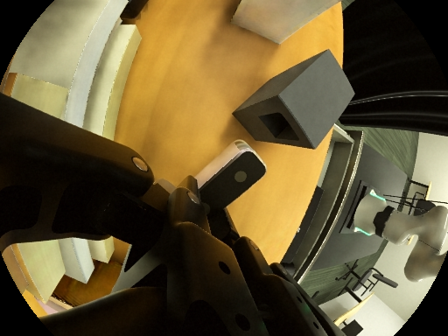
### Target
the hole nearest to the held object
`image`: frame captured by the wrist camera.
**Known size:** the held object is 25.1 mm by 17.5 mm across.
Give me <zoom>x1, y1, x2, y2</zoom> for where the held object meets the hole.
<zoom>170, 60, 350, 240</zoom>
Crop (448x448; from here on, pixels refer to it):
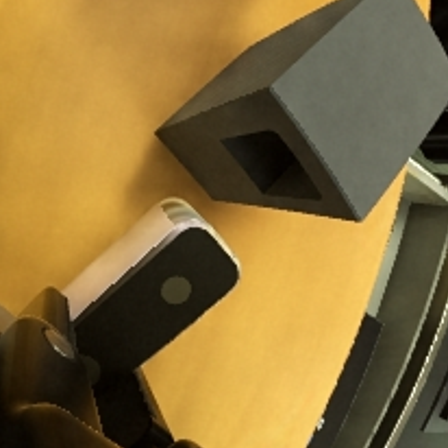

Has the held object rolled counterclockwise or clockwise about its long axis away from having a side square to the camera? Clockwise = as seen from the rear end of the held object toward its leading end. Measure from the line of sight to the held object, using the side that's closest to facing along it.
clockwise

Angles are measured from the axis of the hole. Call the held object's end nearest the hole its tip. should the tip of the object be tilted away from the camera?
yes

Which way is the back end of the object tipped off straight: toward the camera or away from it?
The back end is tipped away from the camera.

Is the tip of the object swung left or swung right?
It's swung right.

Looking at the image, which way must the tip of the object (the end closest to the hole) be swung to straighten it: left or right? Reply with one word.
left

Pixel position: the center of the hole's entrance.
(268, 166)

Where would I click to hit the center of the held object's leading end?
(210, 227)

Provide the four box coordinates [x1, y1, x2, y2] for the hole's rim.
[218, 128, 326, 201]

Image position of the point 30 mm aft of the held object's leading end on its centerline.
(107, 318)

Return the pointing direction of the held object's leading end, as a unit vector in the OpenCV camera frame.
[0.73, -0.65, -0.18]

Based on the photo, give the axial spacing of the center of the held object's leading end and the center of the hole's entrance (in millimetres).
20.2 mm

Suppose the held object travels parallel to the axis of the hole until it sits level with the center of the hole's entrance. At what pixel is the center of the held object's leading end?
(271, 164)

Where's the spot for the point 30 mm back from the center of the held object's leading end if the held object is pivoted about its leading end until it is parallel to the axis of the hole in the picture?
(109, 330)
